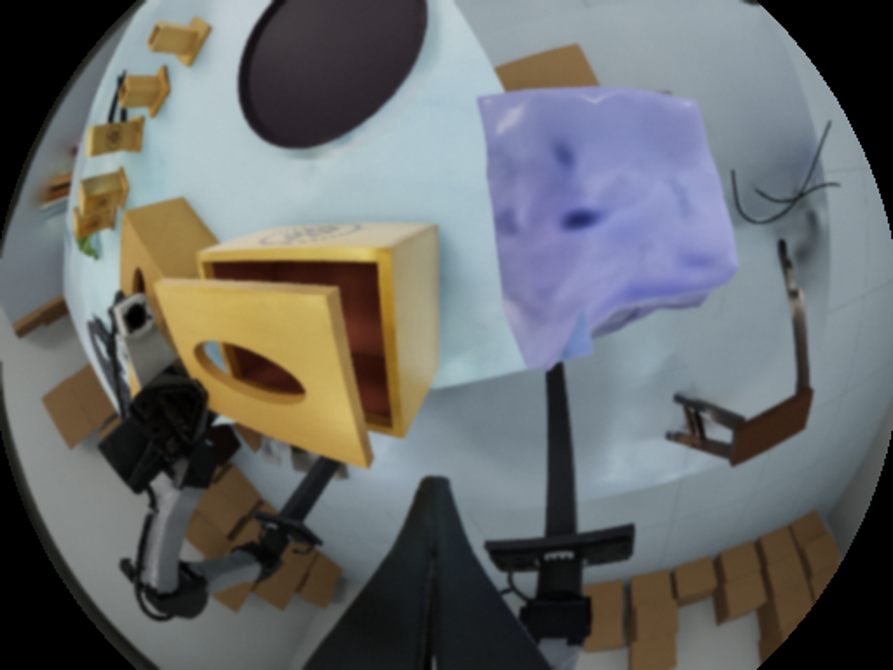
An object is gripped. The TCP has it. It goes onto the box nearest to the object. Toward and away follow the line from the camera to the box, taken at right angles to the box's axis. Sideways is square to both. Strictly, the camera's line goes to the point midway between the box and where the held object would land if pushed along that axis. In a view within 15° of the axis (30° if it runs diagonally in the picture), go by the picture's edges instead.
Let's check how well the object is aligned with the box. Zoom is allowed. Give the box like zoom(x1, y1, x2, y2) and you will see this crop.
zoom(90, 120, 530, 560)
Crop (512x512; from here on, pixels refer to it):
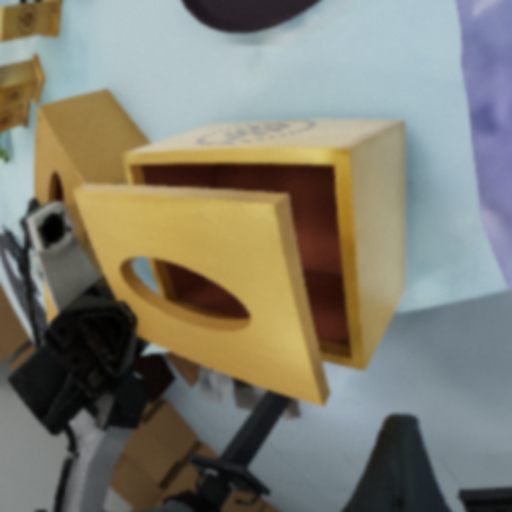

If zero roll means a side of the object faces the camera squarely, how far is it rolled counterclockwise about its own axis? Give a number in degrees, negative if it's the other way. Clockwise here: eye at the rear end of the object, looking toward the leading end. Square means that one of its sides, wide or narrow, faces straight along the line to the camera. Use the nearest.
-34.9

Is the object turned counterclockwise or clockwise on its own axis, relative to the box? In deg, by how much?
Clockwise, 0.4°

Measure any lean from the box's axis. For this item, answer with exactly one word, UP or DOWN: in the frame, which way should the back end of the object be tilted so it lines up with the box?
UP

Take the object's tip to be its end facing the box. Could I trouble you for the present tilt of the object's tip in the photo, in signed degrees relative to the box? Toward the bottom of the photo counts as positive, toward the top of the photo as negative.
-3.8°

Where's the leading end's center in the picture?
x=186, y=284

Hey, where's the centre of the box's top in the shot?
x=223, y=256

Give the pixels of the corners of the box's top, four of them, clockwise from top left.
x=121, y=153, x=350, y=148, x=365, y=372, x=166, y=312

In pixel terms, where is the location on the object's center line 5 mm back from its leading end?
x=179, y=289

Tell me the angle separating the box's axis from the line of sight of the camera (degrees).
51.7°

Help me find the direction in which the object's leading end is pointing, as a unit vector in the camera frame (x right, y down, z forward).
[0.23, -0.50, 0.83]

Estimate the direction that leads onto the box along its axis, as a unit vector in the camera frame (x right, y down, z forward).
[0.24, -0.44, 0.86]

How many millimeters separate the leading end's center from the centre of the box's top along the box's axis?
30.1 mm

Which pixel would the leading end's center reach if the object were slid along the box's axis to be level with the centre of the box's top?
x=223, y=256

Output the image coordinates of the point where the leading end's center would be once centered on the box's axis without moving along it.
x=186, y=284
